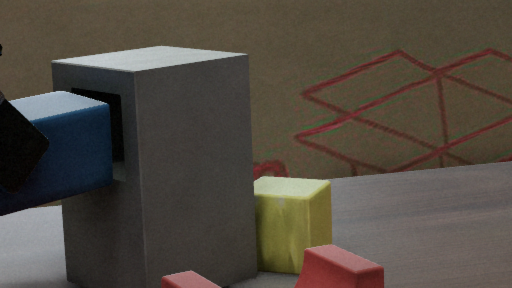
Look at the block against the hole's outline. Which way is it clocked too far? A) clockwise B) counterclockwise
A
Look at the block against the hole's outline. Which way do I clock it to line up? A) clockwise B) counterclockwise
B
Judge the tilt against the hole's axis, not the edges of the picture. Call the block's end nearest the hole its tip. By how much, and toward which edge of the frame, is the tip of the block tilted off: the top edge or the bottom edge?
3° toward the top edge
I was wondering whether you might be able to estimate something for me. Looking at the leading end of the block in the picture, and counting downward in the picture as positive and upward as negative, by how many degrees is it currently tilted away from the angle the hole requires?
-3°
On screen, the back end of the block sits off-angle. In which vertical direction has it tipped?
Down
